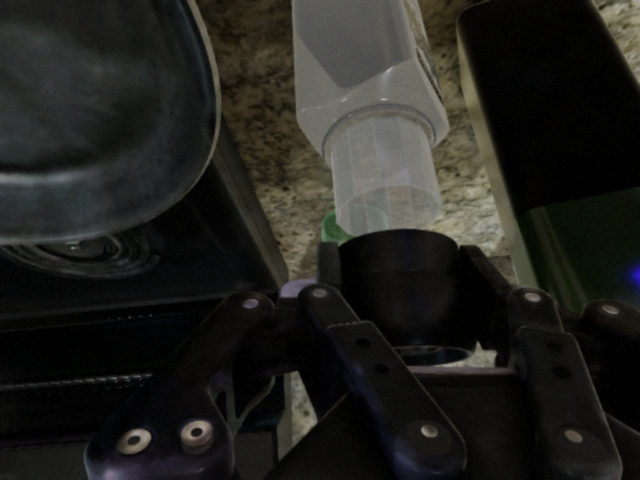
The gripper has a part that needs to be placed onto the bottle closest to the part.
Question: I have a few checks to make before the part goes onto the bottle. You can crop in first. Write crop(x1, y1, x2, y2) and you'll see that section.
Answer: crop(260, 160, 500, 400)
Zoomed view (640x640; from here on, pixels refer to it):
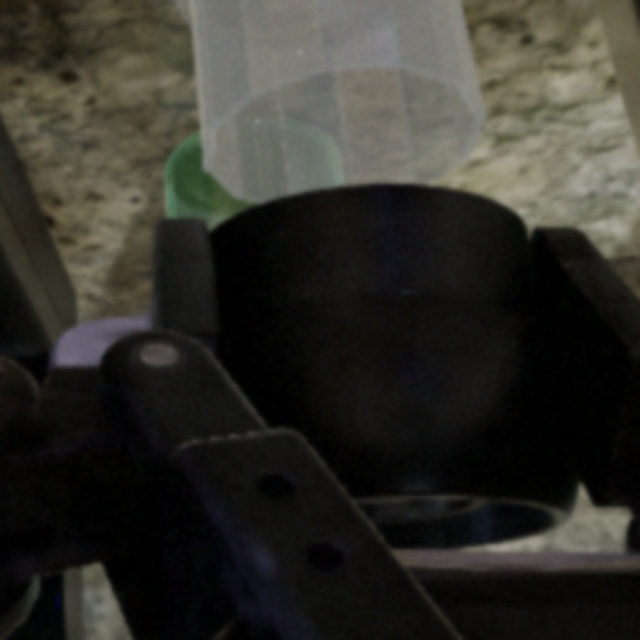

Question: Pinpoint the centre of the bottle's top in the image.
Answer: [341, 144]

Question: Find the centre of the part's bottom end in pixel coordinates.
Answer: [358, 252]

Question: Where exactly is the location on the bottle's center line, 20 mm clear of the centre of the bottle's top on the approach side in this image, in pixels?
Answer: [359, 267]

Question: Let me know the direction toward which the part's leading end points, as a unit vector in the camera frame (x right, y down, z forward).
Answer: [-0.01, -0.91, 0.40]

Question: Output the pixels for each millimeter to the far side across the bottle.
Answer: 3.5

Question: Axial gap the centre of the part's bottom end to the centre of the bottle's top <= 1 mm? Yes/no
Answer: no

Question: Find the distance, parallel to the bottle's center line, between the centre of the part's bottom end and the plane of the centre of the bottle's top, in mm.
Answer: 15 mm

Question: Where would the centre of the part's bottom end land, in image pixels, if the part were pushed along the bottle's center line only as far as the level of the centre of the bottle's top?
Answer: [344, 160]

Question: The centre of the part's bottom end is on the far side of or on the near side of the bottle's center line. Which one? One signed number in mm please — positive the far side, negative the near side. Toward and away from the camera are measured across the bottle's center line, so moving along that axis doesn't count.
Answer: 5

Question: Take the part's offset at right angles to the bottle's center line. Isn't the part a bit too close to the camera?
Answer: No

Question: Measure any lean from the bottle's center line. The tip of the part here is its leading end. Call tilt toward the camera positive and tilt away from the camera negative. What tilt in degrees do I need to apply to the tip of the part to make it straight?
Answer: -4°

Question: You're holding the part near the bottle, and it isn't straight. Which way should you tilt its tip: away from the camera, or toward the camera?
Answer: away

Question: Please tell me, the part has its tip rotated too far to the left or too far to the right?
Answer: Too far to the right.

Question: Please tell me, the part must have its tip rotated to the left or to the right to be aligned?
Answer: To the left.
